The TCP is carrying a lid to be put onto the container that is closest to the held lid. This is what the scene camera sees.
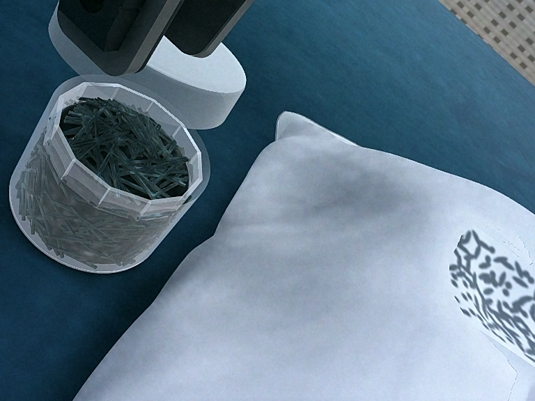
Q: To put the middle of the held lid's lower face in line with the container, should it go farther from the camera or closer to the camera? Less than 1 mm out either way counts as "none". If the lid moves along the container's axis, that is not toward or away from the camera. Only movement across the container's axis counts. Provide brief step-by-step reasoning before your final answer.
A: Bottom at (144, 68), container at (133, 139)
Gap along the axis ≈ 19.0 mm
Pushed straight on, it lands at (116, 113)
Its miss has a component of 12.6 px farther from the camera
Scale that way ≈ 2.04 px/mm
Offset = 12.6 / 2.04 = 6.2 mm
Final answer: closer

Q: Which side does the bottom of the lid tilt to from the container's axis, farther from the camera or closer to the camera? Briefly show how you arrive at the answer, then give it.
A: If it were straight, the lid would be seen about 58° from end-on
It's seen about 68° from end-on
Its top leans 68 - 58 = 10° farther from the camera, so its bottom points closer to the camera
Final answer: closer

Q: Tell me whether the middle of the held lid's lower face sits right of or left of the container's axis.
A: left

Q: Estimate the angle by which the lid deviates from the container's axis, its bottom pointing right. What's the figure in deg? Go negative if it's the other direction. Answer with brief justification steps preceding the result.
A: Bottom at (144, 68)
10 mm back along its center line: (159, 38)
If it were straight, that would be at (160, 41)
The difference has a component of 2.4 px left
At about 3.8 px/mm, that's 2.4 / 3.8 = 0.6 mm
Its top leans asin(0.6 / 10) = 3° that way, so its bottom points right
Final answer: +3

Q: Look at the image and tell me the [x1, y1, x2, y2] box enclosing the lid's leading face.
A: [48, 11, 226, 129]

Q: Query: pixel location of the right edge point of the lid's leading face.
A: (226, 116)

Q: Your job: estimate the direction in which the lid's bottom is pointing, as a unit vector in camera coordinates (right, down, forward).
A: [-0.53, 0.72, 0.45]

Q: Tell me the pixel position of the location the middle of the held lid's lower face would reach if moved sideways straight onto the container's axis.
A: (163, 95)
